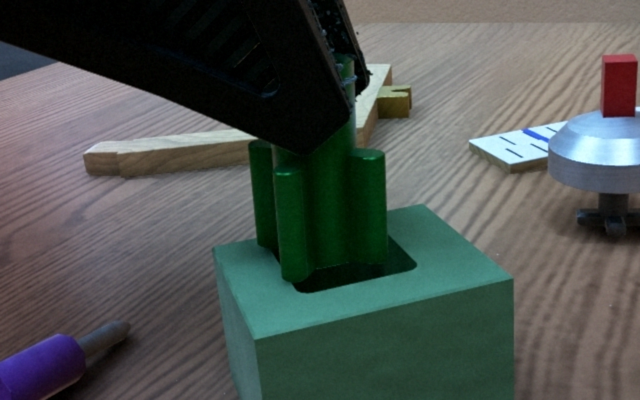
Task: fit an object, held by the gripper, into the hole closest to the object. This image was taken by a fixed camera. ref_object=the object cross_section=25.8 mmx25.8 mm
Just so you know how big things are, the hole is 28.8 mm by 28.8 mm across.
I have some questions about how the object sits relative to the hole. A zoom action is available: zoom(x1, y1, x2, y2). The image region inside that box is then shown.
zoom(170, 40, 530, 400)
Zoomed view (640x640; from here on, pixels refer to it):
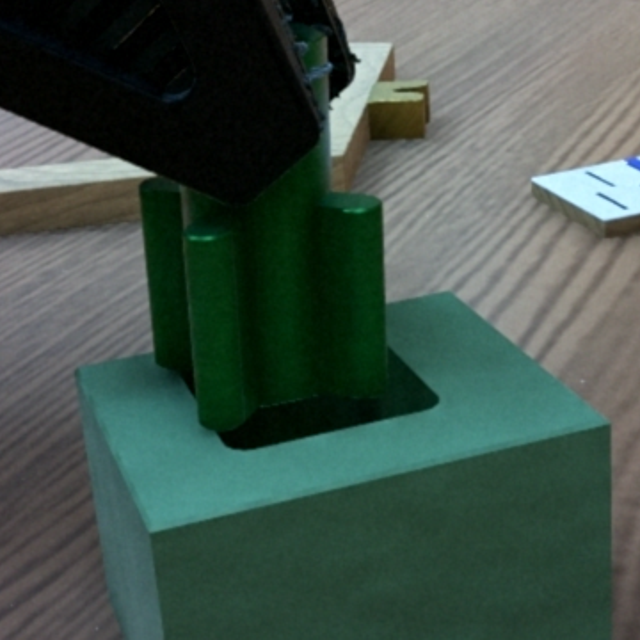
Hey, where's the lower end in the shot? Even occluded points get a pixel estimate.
(268, 374)
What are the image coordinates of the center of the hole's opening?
(304, 384)
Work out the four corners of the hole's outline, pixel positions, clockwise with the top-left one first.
(173, 365), (367, 324), (448, 405), (229, 455)
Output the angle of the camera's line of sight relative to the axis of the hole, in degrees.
64 deg
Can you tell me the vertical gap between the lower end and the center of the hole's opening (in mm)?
0.6 mm
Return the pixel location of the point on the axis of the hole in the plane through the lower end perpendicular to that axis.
(304, 380)
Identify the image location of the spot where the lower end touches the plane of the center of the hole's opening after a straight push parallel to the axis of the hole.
(268, 378)
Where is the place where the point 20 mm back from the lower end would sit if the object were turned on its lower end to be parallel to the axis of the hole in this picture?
(254, 235)
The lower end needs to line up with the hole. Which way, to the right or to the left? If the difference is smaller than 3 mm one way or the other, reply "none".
Right
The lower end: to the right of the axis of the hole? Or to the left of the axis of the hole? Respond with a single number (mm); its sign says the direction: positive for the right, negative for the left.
-4.7
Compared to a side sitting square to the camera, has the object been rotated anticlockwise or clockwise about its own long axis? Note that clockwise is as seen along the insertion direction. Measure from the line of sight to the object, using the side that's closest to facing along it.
Anticlockwise
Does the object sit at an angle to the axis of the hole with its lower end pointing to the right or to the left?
Left
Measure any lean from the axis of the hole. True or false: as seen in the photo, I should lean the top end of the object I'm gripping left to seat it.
True
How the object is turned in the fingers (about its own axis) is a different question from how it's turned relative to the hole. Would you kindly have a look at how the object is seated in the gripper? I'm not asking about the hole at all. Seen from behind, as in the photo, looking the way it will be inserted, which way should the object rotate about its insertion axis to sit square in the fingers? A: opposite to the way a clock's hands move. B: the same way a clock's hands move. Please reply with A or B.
B
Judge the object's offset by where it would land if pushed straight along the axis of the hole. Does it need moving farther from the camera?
No.
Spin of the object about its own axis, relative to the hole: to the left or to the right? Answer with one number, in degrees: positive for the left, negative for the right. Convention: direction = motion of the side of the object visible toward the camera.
-3
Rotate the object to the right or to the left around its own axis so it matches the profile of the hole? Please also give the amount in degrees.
Left, 3 deg
